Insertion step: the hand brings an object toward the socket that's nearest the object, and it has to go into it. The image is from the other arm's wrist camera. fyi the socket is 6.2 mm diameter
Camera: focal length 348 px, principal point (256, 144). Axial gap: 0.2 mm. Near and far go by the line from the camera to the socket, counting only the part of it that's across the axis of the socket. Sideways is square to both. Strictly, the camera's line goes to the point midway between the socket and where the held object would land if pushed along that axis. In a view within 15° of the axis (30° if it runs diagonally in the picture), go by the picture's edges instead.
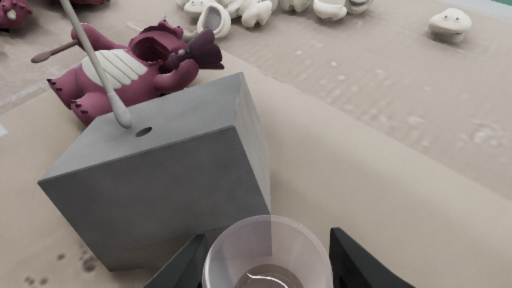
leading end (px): (129, 128)
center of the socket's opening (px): (143, 131)
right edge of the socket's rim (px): (152, 127)
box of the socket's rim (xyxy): [135, 126, 152, 137]
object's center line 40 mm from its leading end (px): (71, 16)
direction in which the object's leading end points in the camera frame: [0.31, 0.87, 0.38]
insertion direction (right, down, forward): [0.31, 0.82, 0.48]
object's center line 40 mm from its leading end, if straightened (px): (65, 17)
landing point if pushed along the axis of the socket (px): (129, 129)
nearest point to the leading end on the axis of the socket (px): (143, 131)
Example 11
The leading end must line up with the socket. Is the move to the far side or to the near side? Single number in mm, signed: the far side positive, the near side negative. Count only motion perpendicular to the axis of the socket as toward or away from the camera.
-9.6
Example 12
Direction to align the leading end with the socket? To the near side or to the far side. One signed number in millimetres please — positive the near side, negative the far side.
9.6
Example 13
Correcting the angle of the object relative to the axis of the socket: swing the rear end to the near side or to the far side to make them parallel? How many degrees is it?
near side, 6°
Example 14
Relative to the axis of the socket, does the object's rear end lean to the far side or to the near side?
far side
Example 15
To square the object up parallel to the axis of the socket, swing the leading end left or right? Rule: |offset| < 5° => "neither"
neither
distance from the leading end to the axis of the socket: 10.3 mm
